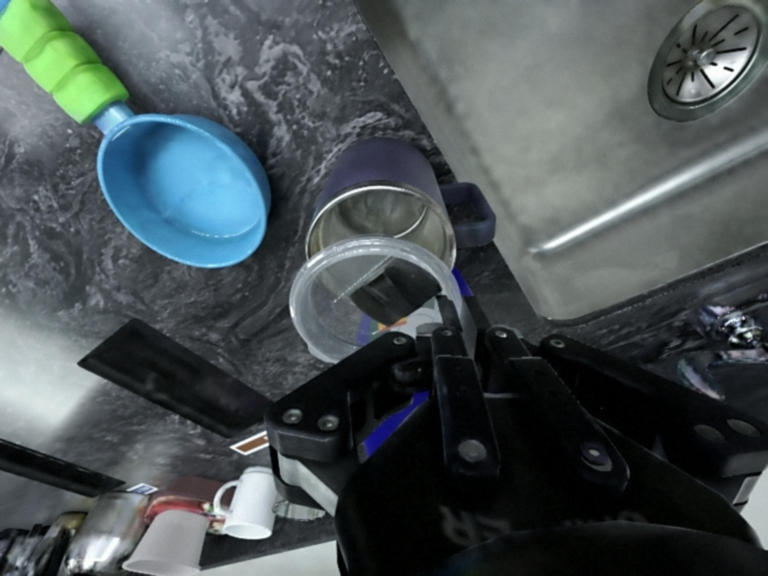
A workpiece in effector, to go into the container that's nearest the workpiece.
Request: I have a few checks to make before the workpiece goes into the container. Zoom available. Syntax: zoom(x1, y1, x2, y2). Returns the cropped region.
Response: zoom(240, 130, 530, 420)
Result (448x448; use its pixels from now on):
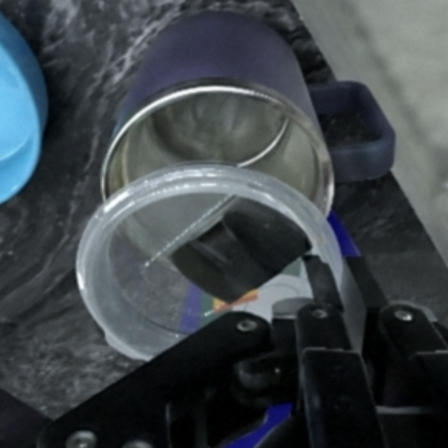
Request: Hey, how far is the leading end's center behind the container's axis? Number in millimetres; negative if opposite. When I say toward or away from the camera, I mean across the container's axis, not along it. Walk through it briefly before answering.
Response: Leading end at (210,257), container at (217,198)
Gap along the axis ≈ 25.0 mm
Pushed straight in, it lands at (212,216)
Its miss has a component of 18.5 px away from the viewer
Scale that way ≈ 2.1 px/mm
Offset = 18.5 / 2.1 = 8.8 mm
=> 8.8
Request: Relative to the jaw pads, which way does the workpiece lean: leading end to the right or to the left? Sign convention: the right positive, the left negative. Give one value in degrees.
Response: -2
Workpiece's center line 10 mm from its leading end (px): (210,275)
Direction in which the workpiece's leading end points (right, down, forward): [0.01, -0.60, 0.80]
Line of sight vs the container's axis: 34°
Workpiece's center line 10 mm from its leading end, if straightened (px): (210,275)
